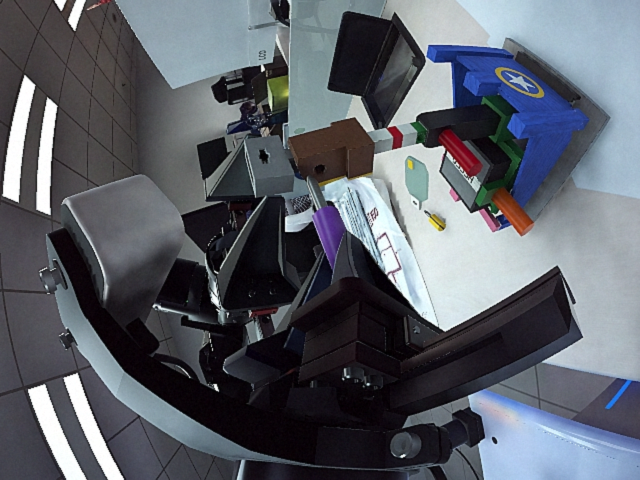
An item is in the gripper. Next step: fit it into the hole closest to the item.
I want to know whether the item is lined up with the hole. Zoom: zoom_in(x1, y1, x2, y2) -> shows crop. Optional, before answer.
zoom_in(260, 130, 360, 230)
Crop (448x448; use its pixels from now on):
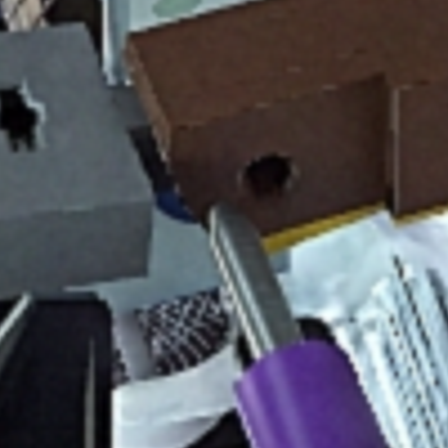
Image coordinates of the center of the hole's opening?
(267, 177)
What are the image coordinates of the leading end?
(220, 210)
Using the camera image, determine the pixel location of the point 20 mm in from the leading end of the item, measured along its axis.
(266, 317)
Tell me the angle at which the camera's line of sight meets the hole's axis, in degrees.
46
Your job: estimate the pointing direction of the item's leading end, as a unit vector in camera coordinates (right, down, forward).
[-0.32, -0.83, 0.46]
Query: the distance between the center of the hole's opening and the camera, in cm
19.3 cm
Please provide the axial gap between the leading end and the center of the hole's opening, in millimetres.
4.2
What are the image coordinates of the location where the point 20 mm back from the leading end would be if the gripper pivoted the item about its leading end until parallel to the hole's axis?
(266, 310)
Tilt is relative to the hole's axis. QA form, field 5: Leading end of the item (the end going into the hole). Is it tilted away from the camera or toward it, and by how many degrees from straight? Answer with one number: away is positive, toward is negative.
-4°
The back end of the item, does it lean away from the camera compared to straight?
Yes
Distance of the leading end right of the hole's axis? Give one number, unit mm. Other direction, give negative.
-8.0
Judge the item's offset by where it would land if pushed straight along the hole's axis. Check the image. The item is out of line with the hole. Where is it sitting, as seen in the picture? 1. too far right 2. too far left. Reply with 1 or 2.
2
